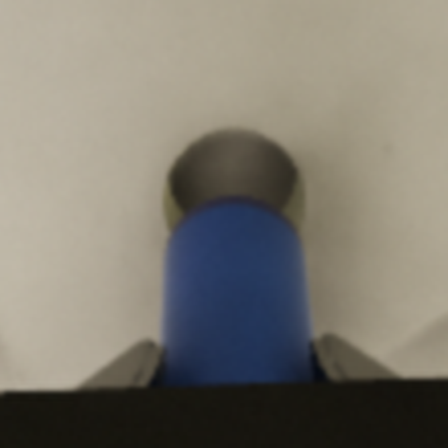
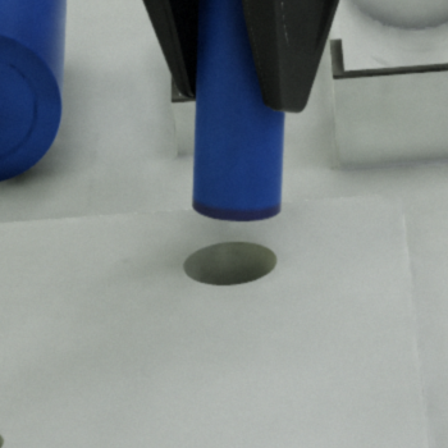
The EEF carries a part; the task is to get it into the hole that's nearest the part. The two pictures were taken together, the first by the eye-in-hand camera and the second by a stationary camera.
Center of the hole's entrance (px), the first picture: [234, 201]
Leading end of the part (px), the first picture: [234, 259]
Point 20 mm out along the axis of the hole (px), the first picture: [238, 261]
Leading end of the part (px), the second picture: [236, 210]
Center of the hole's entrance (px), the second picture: [230, 262]
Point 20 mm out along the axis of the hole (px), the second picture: [221, 163]
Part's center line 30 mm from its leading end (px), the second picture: [243, 48]
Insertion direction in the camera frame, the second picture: [0.09, 0.88, 0.46]
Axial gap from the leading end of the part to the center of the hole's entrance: 9 mm
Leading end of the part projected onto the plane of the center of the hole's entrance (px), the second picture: [240, 254]
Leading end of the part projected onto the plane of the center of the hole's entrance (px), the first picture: [232, 232]
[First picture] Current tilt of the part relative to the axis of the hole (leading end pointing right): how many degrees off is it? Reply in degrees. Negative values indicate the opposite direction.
+1
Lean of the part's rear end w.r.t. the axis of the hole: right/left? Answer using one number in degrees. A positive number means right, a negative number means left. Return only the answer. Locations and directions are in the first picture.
-1
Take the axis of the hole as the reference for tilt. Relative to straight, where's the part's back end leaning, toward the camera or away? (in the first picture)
It's leaning away from the camera.
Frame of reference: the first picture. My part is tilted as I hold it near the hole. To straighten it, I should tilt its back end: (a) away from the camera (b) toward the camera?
b
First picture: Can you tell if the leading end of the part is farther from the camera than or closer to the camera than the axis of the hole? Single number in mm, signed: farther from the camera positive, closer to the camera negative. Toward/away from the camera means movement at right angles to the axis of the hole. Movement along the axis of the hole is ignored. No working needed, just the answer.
+4
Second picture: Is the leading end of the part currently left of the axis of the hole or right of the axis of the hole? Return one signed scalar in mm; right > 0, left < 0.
+2
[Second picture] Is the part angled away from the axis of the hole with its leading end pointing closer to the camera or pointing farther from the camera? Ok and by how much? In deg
Closer, 11 deg
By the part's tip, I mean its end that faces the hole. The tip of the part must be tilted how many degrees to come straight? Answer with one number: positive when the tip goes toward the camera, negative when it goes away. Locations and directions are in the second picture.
-11°
